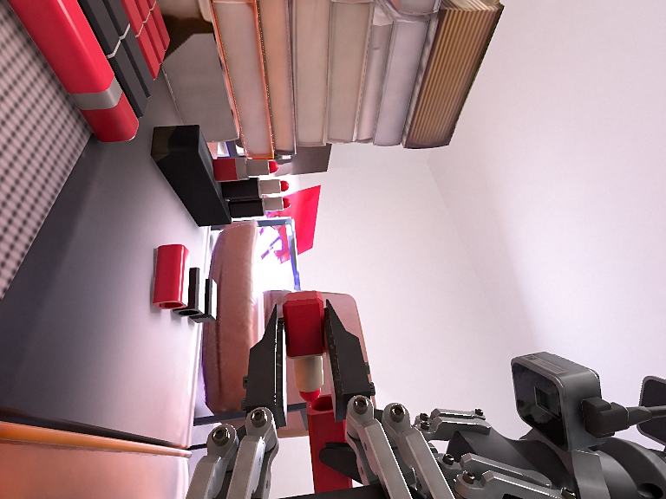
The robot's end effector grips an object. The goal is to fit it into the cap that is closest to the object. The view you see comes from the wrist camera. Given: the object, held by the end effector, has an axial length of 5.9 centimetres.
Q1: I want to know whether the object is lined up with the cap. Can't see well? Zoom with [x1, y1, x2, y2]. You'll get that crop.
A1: [250, 320, 360, 430]
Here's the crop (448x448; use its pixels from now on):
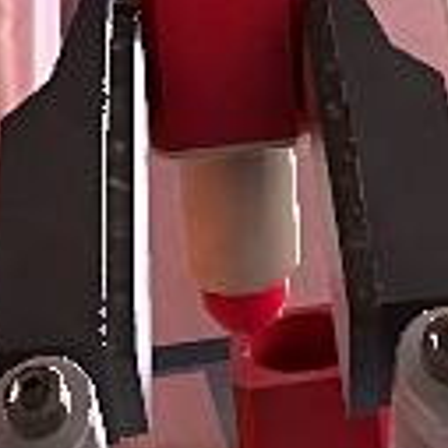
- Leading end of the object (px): [247, 323]
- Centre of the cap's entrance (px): [306, 341]
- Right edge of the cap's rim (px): [367, 332]
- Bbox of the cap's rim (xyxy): [245, 311, 366, 373]
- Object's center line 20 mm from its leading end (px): [236, 185]
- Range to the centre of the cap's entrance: 20.0 cm
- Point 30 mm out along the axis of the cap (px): [285, 122]
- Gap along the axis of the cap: 3 mm
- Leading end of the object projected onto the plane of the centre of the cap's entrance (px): [250, 348]
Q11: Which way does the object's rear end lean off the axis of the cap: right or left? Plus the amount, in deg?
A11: 1° right
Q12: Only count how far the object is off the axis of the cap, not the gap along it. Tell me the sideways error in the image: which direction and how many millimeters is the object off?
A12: Left, 8 mm
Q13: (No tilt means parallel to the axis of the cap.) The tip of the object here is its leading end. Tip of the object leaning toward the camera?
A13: No
